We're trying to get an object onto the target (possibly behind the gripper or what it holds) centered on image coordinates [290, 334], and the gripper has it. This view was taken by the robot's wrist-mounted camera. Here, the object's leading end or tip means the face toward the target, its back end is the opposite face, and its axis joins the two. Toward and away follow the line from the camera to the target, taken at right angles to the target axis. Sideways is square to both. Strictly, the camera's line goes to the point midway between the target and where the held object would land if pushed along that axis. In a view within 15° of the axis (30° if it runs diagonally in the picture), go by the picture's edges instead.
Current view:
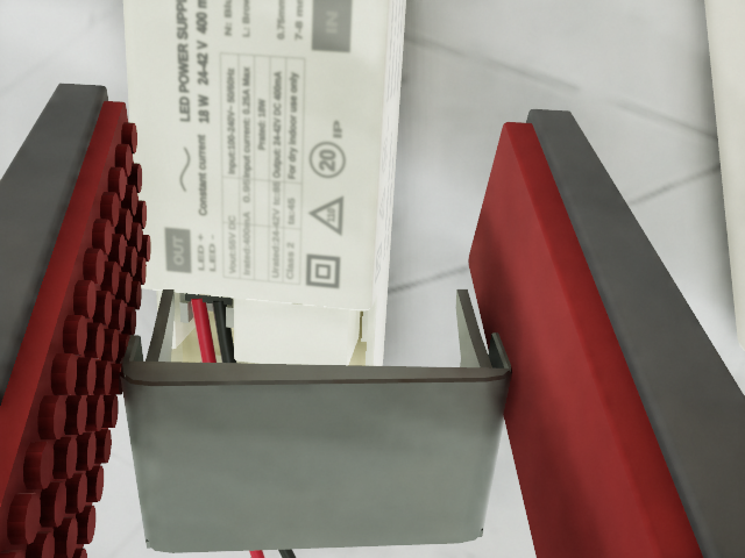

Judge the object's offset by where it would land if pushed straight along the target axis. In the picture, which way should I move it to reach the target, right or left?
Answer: left

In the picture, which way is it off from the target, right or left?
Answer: right

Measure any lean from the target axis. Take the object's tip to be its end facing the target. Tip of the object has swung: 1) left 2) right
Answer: 1

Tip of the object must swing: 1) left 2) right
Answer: 2

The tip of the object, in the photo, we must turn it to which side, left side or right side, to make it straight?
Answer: right

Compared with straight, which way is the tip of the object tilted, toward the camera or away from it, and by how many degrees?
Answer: Toward the camera, 6°

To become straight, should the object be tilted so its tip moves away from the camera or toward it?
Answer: It should be tilted so its tip moves away from the camera.

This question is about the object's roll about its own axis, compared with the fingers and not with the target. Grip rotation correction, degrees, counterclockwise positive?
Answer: -2°

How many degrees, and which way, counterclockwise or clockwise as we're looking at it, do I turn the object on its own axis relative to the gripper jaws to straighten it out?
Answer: 2 degrees clockwise

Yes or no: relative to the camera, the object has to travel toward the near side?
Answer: No

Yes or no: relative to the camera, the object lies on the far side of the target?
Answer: No
